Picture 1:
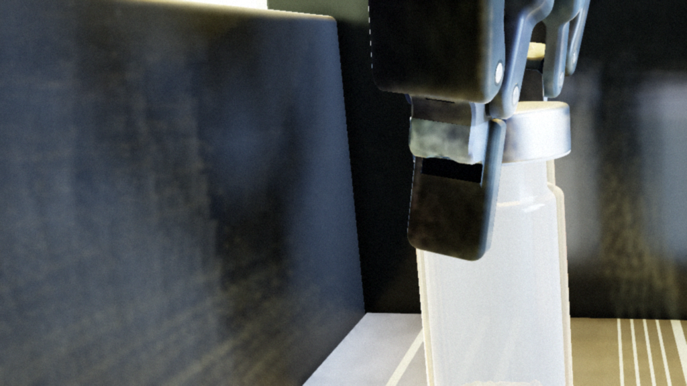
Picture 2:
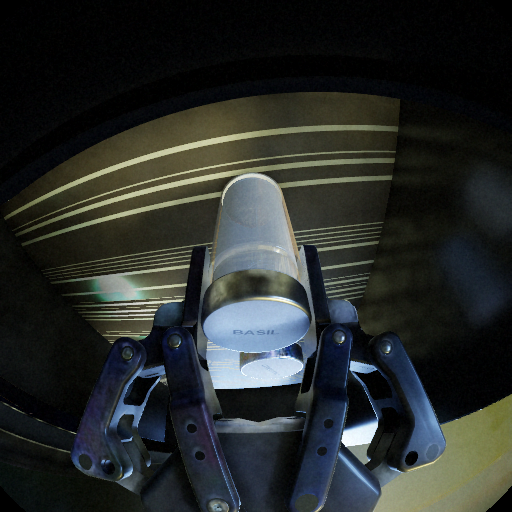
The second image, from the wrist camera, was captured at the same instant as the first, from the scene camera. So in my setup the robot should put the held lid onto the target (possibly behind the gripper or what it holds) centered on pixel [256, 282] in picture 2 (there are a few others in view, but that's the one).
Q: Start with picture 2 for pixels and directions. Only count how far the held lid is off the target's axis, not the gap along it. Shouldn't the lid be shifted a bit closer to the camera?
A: Yes

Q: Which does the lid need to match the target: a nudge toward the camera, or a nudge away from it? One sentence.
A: It needs a nudge toward the camera.

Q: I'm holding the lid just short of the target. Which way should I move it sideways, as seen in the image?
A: Right.
